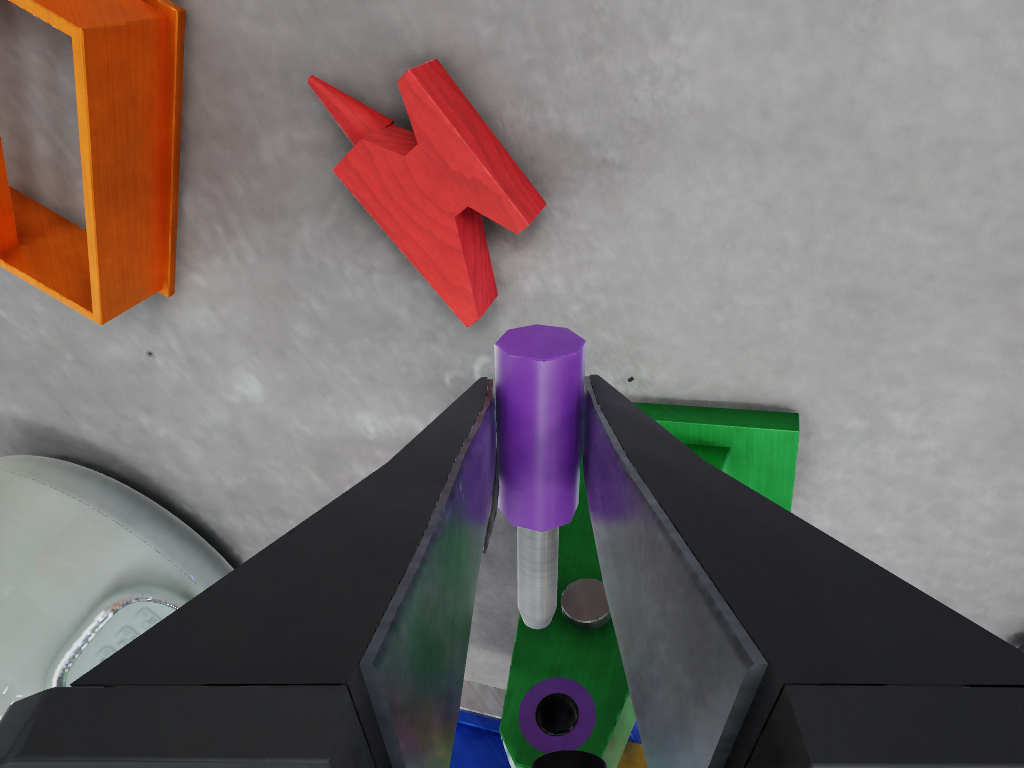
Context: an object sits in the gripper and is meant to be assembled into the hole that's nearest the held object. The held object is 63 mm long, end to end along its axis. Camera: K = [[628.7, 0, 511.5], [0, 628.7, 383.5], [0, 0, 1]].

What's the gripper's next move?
Swing the object's back end 10.4° to the left and 4.0° toward the viewer, pivoting on its leading end. Move the object 0.7 mm to the left and 2.6 mm toward the viewer. Then push it straight in.

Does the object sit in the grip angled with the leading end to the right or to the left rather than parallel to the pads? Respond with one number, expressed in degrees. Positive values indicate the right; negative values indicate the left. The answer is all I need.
-0.5
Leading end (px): (537, 618)
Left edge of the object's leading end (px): (521, 620)
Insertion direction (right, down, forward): [0.18, 0.83, 0.53]
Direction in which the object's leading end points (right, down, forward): [0.01, 0.89, 0.45]
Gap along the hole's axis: 31.1 mm
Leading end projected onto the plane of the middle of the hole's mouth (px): (557, 702)
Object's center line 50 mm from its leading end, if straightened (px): (490, 429)
